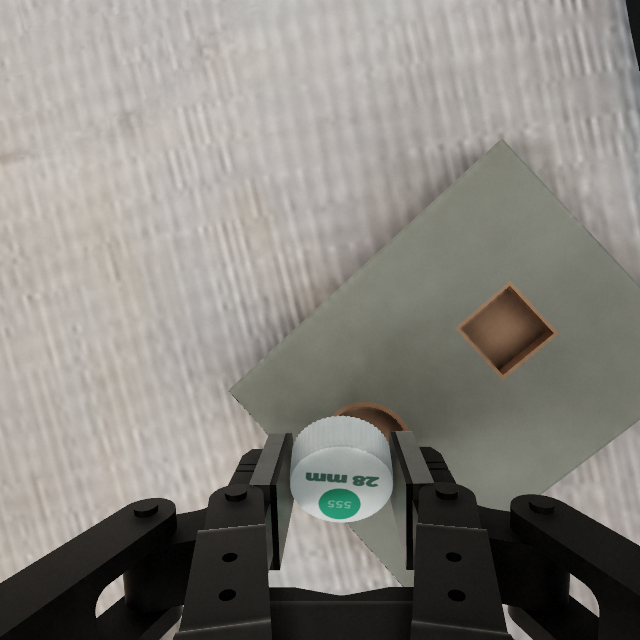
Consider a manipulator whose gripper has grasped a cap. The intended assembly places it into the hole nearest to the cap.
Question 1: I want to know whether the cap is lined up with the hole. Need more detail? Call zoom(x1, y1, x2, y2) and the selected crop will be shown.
zoom(240, 300, 490, 550)
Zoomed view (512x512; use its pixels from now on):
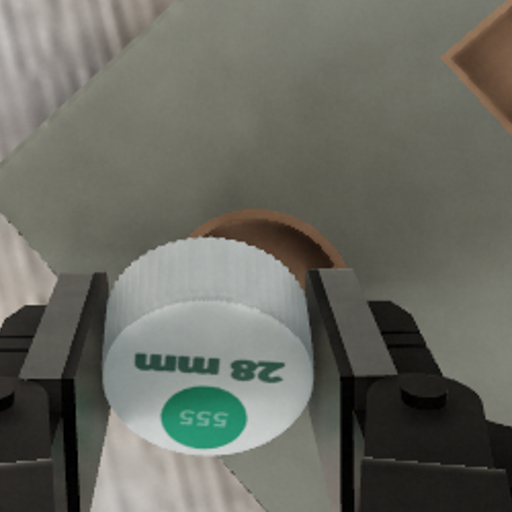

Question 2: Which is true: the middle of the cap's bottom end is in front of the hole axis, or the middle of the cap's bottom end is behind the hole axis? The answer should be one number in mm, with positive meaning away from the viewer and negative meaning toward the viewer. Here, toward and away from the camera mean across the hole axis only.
-7.3

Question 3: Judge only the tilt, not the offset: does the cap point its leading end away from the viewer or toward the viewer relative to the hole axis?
toward

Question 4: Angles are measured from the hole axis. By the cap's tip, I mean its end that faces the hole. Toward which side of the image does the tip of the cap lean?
Left

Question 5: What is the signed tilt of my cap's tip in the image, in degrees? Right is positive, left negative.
-11°
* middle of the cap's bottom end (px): (206, 318)
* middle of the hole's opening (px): (257, 304)
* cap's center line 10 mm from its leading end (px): (207, 365)
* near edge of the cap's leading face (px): (230, 237)
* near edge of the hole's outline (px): (276, 221)
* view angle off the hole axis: 20°
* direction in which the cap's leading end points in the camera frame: [0.03, -0.44, 0.90]
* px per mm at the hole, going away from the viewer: 5.3
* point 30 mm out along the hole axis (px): (246, 370)
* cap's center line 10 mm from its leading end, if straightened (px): (199, 343)
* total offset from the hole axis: 10.6 mm
